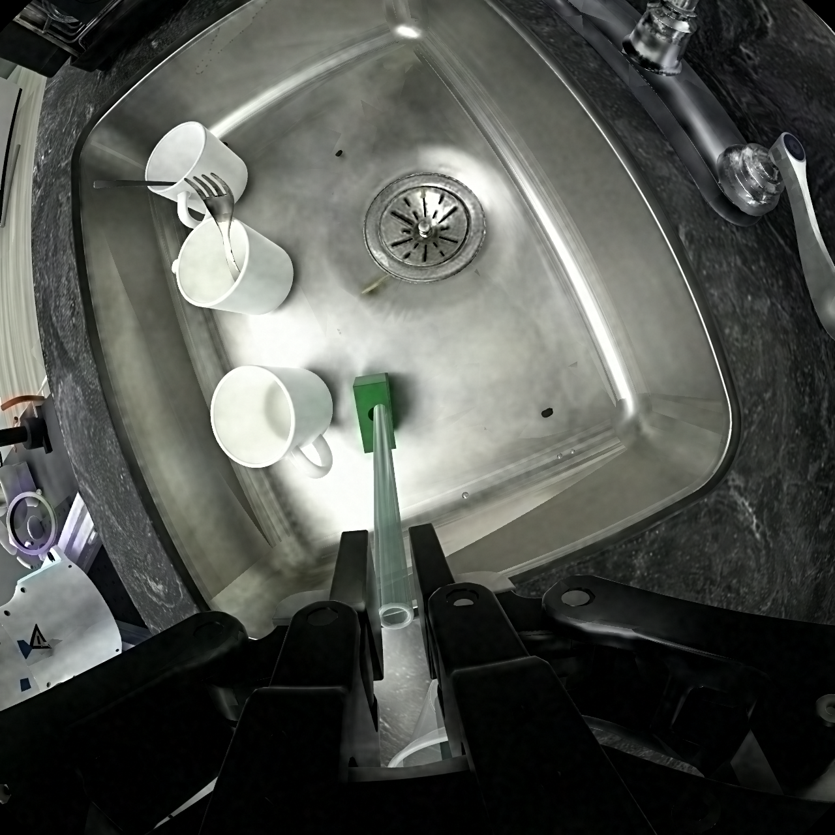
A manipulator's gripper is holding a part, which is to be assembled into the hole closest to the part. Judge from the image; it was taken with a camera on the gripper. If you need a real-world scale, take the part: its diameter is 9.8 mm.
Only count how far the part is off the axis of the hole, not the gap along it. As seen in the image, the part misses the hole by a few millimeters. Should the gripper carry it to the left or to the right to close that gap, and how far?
To the left, 4 mm

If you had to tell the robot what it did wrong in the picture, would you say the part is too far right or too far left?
I'd say it's too far right.

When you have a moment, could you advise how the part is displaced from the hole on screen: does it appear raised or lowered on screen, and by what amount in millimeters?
Raised, 5 mm

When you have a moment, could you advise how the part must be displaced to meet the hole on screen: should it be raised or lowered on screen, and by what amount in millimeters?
Lowered, 5 mm
